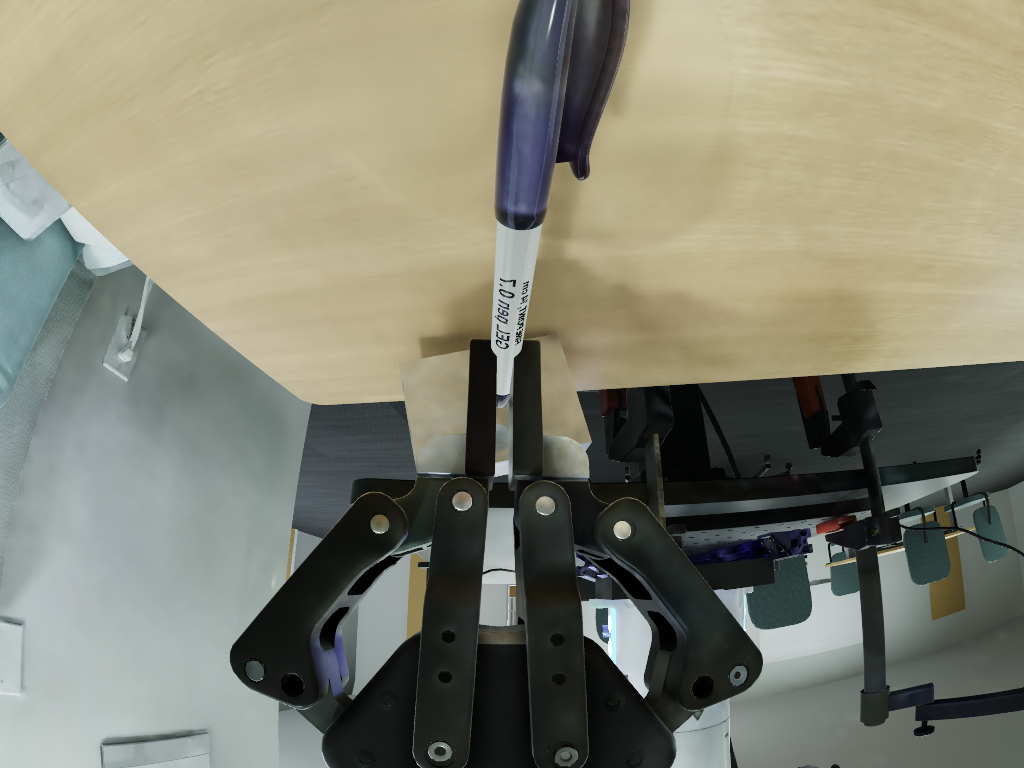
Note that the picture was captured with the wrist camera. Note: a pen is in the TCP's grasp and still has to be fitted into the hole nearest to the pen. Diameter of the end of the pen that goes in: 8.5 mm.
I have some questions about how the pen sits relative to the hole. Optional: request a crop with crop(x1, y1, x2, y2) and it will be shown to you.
crop(430, 340, 550, 460)
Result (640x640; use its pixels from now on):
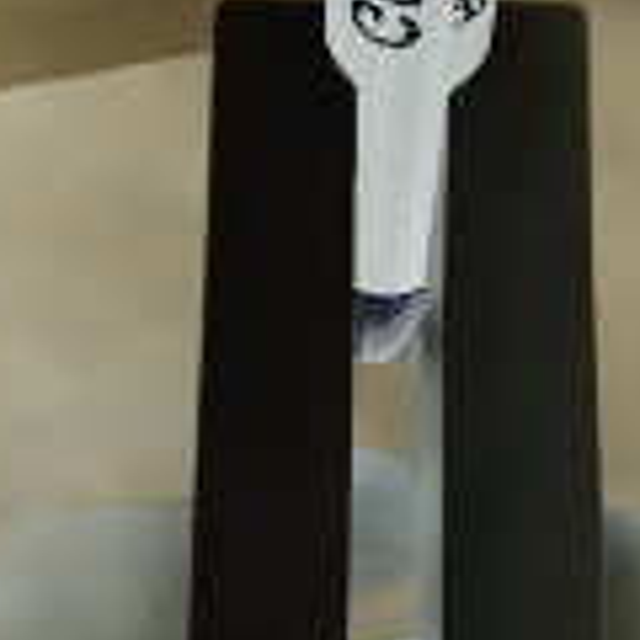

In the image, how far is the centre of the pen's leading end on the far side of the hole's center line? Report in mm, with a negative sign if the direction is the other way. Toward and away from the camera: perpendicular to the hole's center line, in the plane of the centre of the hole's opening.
4.9

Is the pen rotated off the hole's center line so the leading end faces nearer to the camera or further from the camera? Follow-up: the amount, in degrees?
nearer, 0.2 deg

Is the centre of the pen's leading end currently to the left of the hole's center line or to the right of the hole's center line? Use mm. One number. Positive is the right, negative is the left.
0.1

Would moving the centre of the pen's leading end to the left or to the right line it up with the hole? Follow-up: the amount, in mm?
left, 0.1 mm

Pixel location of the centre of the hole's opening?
(357,519)

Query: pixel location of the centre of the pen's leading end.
(375,329)

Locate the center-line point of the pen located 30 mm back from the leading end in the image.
(401,109)

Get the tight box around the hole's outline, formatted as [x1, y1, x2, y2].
[283, 449, 432, 590]

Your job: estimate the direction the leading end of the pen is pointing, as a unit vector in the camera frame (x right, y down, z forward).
[-0.07, 0.42, 0.91]

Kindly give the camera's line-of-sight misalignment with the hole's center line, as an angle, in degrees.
18.3 deg

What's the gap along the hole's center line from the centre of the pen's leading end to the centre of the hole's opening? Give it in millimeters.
23.6 mm

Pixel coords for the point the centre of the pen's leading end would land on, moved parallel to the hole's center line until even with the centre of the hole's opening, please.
(364,454)
